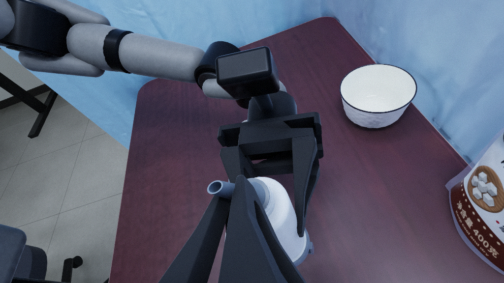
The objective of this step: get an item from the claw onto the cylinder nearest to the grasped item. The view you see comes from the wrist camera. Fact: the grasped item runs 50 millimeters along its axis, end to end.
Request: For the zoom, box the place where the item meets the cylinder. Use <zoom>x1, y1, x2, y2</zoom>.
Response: <zoom>190, 110, 320, 240</zoom>
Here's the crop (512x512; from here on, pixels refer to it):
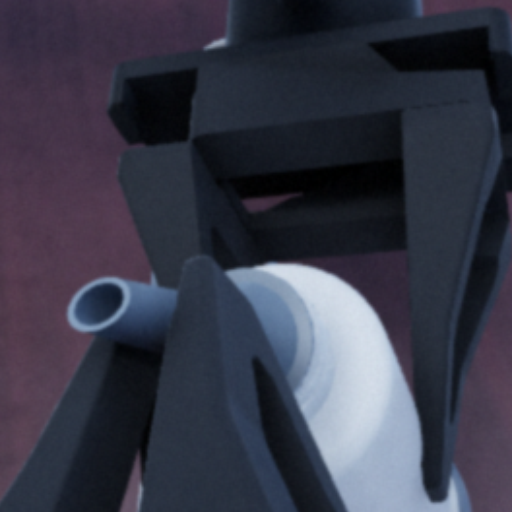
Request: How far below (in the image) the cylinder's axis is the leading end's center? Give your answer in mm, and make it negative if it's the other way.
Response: 3
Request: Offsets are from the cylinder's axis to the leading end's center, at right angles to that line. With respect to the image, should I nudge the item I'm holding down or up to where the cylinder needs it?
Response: up
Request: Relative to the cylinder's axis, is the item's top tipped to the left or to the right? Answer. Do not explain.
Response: Left
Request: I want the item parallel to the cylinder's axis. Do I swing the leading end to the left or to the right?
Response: Left
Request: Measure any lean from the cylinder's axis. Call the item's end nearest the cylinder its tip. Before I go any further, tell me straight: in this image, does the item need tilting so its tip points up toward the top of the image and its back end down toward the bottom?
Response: No
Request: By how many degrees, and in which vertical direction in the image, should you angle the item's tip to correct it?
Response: 16° down
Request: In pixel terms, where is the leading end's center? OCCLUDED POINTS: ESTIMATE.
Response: [244, 341]
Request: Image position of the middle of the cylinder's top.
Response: [245, 339]
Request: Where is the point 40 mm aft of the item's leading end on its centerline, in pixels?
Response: [128, 311]
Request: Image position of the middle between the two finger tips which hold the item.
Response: [185, 293]
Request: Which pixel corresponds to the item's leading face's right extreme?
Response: [313, 332]
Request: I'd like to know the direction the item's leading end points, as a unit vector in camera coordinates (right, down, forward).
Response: [0.35, 0.29, 0.89]
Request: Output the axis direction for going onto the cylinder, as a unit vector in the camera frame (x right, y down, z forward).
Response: [0.27, 0.56, 0.78]
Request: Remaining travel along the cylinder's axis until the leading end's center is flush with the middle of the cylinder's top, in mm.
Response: 7 mm
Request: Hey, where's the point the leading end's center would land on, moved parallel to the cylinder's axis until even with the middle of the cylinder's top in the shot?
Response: [255, 356]
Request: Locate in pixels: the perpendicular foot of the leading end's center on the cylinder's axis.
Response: [234, 323]
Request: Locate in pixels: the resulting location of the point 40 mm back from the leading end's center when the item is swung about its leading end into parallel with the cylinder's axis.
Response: [159, 217]
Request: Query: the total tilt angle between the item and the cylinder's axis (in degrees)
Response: 17°
